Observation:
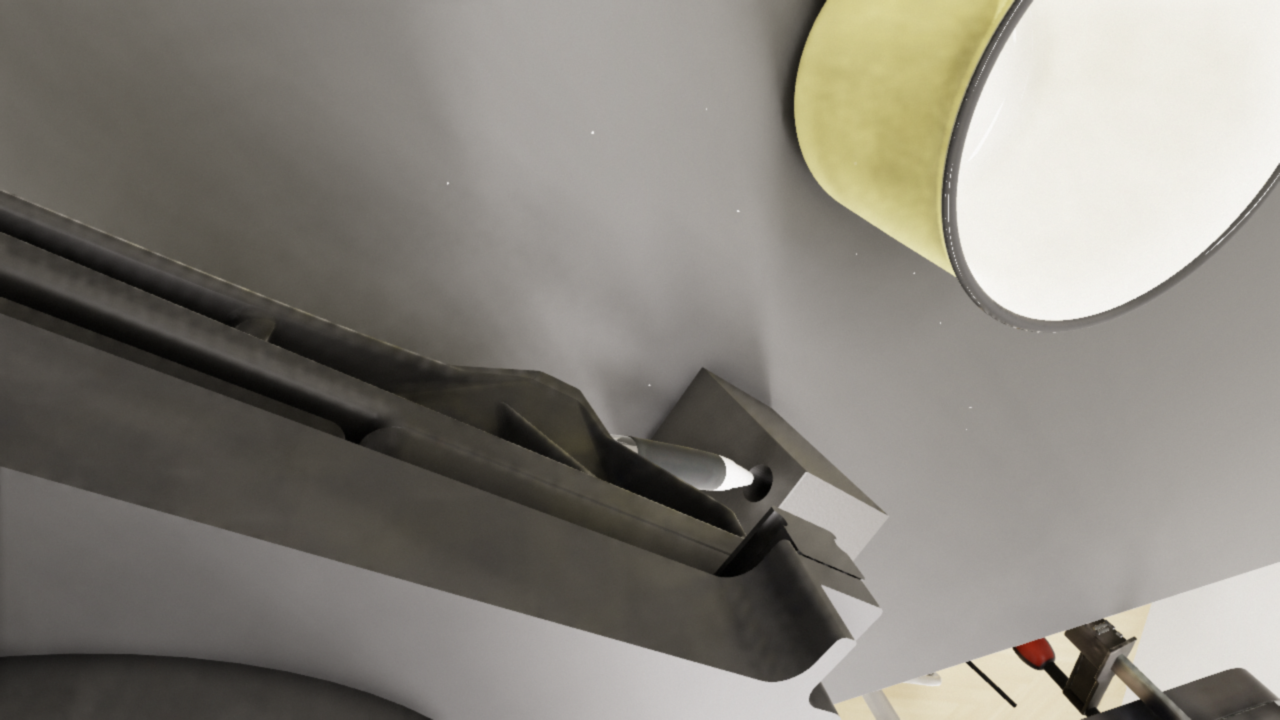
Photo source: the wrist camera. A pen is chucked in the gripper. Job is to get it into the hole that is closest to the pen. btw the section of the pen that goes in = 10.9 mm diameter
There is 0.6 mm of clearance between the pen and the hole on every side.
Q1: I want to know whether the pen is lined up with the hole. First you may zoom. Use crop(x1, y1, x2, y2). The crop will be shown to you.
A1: crop(650, 390, 820, 560)
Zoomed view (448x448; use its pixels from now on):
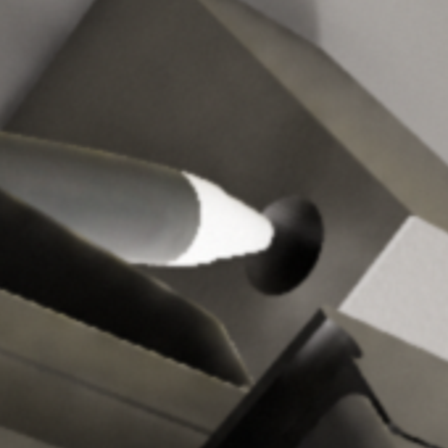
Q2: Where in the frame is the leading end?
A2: (259, 233)
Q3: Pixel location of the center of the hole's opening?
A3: (283, 245)
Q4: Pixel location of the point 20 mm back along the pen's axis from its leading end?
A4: (153, 214)
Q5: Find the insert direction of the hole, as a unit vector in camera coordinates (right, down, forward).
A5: [0.76, 0.43, 0.48]
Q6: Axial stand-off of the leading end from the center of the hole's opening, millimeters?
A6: 2 mm
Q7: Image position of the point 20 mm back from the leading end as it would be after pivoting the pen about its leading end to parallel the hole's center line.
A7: (136, 171)
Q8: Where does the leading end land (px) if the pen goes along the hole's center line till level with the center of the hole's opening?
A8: (268, 237)
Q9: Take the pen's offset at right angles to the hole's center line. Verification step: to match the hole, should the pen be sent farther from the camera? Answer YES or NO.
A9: NO
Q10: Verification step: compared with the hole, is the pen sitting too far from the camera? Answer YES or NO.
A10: YES
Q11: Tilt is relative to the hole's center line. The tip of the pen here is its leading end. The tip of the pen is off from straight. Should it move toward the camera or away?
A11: toward
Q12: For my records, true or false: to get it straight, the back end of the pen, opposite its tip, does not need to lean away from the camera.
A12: False
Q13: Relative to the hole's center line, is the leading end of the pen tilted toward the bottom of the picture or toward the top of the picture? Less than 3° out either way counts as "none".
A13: up
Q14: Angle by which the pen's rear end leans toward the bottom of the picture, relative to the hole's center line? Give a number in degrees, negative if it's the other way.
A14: 10
